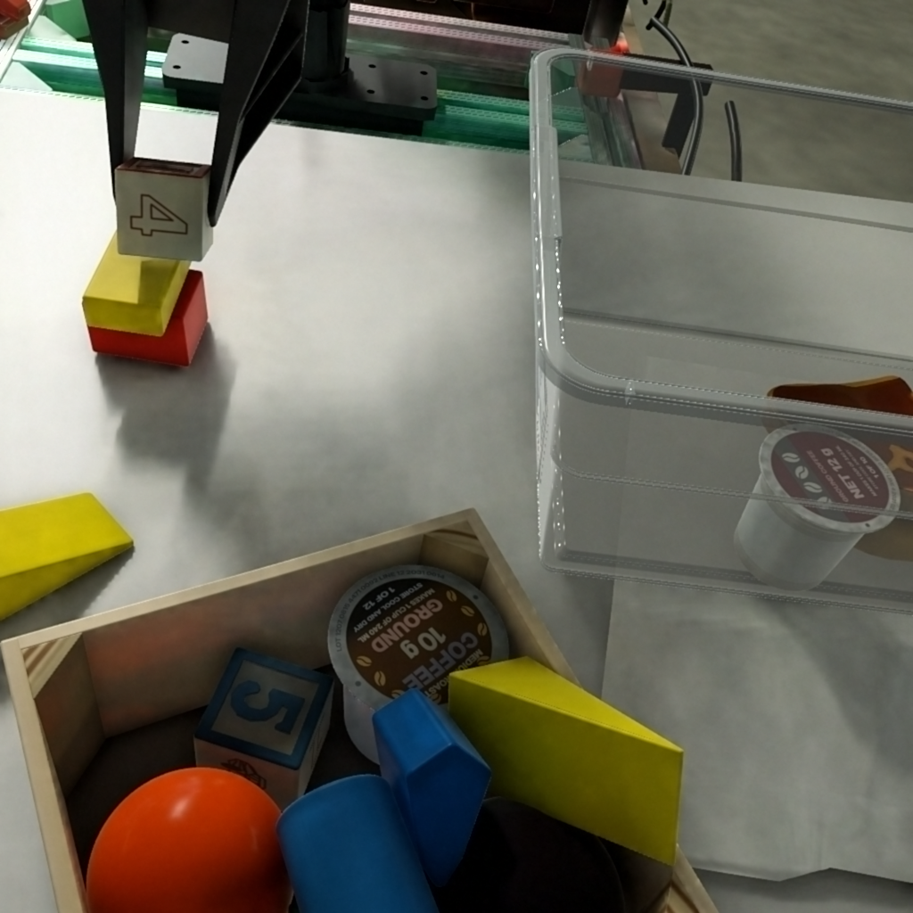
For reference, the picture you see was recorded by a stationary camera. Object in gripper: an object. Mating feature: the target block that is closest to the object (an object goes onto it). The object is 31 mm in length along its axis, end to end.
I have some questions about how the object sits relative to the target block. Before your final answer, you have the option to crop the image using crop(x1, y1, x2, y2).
crop(40, 150, 320, 430)
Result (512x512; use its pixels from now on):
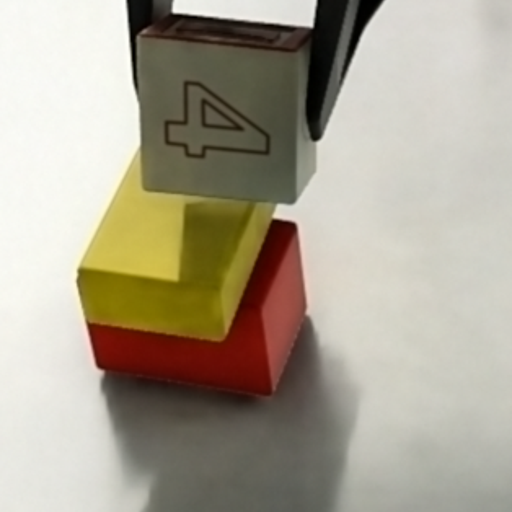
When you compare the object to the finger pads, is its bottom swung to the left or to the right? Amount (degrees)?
5° right
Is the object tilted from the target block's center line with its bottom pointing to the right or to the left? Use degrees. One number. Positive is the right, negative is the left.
-5
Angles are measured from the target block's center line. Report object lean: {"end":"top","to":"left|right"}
{"end":"top","to":"right"}
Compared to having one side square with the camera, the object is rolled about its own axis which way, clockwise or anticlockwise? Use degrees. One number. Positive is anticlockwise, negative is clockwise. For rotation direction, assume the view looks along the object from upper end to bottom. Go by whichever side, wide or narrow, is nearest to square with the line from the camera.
-10
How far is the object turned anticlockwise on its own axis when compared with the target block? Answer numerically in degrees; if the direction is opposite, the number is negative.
+5
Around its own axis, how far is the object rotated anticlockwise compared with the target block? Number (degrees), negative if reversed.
+5
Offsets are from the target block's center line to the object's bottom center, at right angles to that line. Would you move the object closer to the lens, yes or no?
No
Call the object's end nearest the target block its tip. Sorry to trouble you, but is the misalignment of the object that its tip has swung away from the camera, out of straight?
No
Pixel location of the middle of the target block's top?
(187, 189)
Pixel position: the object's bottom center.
(232, 182)
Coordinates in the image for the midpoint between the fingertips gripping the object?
(231, 114)
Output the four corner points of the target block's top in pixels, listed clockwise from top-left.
(158, 100), (288, 121), (220, 287), (74, 266)
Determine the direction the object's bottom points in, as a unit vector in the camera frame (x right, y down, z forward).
[-0.12, 0.90, 0.41]
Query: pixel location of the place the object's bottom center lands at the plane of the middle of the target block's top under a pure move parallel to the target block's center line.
(235, 225)
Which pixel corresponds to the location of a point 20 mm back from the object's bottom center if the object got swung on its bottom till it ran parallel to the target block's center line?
(225, 98)
